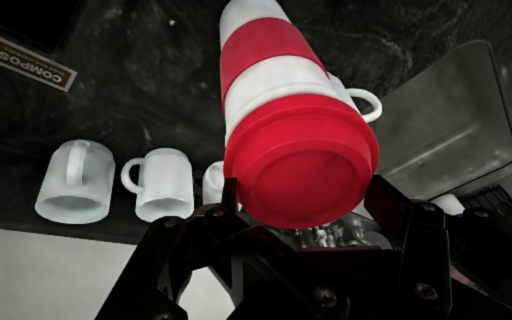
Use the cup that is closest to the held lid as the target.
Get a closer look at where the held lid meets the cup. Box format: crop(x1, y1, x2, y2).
crop(140, 10, 420, 290)
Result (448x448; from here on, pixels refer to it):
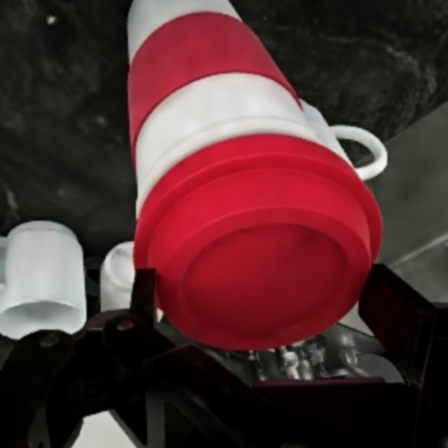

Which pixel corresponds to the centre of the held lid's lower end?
(251, 237)

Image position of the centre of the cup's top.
(239, 211)

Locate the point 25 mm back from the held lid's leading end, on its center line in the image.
(261, 281)

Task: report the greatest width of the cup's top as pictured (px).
210 px

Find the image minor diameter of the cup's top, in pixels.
129 px

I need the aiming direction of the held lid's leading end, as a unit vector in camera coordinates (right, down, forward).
[-0.04, -0.66, 0.75]

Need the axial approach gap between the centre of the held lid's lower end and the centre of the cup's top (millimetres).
16.1 mm

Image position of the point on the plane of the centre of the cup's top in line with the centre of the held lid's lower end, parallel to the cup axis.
(241, 207)

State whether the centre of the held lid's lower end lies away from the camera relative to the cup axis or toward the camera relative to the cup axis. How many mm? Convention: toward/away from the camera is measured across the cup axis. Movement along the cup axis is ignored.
Toward, 2.1 mm

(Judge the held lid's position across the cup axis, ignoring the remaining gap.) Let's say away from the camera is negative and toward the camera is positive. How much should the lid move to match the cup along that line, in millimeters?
-2.1 mm

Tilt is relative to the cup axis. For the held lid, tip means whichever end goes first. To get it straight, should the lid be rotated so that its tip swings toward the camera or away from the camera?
Toward the camera

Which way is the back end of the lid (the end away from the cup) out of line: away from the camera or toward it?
Toward it

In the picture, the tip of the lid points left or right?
right

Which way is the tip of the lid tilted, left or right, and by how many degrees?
Right, 4 degrees

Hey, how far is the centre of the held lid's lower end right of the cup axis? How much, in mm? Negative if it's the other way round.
1.0

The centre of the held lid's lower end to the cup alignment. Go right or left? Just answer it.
Left

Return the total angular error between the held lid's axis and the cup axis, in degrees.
14°
